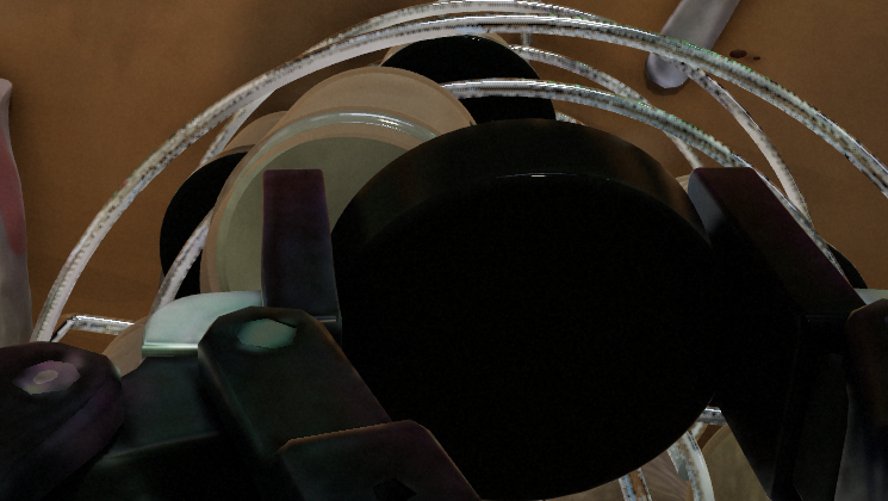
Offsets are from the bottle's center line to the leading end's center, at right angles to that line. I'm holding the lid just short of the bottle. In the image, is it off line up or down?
up
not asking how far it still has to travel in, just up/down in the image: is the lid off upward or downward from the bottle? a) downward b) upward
b
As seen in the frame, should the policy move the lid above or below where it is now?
Below
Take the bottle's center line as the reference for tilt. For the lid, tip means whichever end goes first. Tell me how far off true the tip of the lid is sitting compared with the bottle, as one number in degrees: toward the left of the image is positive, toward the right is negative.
5.7°
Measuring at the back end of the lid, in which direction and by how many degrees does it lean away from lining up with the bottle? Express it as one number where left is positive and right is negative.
-5.7°
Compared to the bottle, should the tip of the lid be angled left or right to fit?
Right.
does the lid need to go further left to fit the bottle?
yes
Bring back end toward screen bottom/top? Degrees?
Toward screen top, 21.8°
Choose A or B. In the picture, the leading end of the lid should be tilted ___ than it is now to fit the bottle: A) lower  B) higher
A
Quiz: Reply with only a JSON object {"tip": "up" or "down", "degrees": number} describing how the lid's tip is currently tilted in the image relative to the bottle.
{"tip": "up", "degrees": 21.8}
